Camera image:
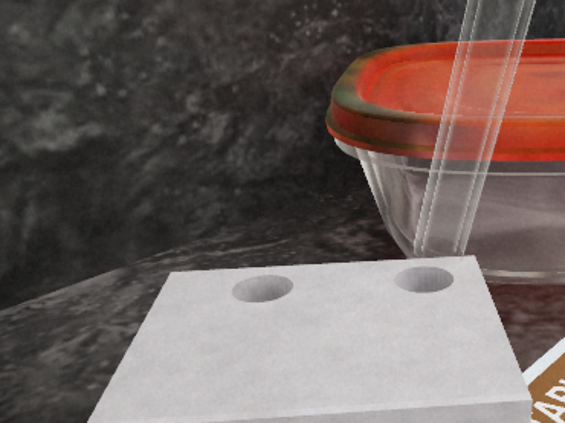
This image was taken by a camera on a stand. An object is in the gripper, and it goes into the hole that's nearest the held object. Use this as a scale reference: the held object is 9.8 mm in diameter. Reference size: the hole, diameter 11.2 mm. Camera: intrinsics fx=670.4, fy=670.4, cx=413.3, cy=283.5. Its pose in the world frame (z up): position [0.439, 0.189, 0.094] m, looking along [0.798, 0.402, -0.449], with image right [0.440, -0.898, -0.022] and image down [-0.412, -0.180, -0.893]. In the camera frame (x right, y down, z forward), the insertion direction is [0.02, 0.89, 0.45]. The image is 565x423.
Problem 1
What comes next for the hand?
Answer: Tilt the object's tail end 12 degrees left and 12 degrees to the far side, pivoting on its lower end. Move the object 2.8 mm left and 6.1 mm to the near side. Then guide it straight in.
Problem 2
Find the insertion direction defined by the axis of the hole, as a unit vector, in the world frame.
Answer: [0.00, 0.00, -1.00]
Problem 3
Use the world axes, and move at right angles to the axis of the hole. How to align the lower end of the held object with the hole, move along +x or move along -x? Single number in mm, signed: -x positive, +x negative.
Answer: 6.7
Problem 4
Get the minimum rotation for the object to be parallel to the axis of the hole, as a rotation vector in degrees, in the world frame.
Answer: [-16, 6, 0]
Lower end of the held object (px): (438, 251)
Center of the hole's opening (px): (423, 279)
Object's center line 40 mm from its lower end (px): (489, 48)
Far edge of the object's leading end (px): (438, 237)
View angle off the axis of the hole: 64 degrees
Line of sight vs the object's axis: 55 degrees
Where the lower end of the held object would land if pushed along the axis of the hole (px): (438, 265)
